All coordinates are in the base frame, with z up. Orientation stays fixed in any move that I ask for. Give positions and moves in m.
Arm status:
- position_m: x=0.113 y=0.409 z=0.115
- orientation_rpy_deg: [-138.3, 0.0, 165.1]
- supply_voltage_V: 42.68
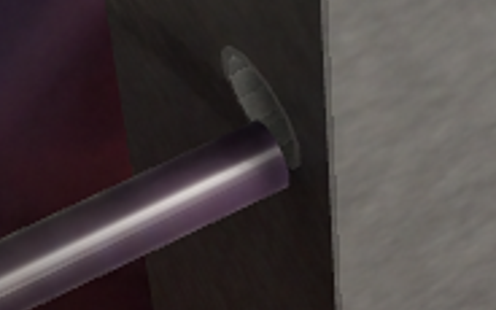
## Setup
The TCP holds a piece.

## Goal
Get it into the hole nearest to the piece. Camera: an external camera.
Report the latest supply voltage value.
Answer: 42.68 V
